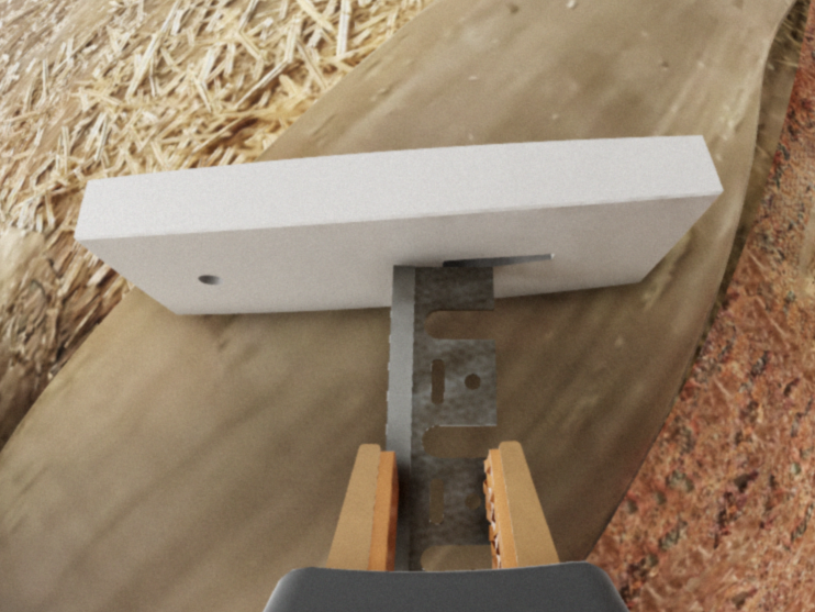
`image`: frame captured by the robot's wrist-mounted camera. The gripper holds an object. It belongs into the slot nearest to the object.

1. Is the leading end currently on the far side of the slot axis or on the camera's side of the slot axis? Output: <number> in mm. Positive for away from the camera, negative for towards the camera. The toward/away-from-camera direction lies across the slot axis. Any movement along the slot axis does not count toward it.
-7.0
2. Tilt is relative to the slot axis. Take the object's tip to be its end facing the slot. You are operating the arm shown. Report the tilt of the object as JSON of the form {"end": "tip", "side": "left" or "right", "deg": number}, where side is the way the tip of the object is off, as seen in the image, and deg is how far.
{"end": "tip", "side": "right", "deg": 5.3}
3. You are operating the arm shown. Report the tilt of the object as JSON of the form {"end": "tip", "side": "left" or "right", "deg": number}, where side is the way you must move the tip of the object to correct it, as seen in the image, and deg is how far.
{"end": "tip", "side": "left", "deg": 5.3}
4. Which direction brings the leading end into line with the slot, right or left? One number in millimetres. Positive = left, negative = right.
-14.2
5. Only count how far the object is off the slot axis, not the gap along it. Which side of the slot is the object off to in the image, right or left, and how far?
Left, 14.2 mm
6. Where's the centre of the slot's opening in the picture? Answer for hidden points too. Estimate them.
(498, 262)
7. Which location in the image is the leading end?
(442, 267)
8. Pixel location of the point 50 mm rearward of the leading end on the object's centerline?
(441, 475)
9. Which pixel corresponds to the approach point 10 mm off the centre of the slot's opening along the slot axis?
(503, 298)
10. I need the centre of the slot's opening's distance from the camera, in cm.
13.5 cm
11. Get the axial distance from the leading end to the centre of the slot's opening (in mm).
2.6 mm
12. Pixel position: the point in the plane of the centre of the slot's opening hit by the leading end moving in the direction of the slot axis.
(441, 258)
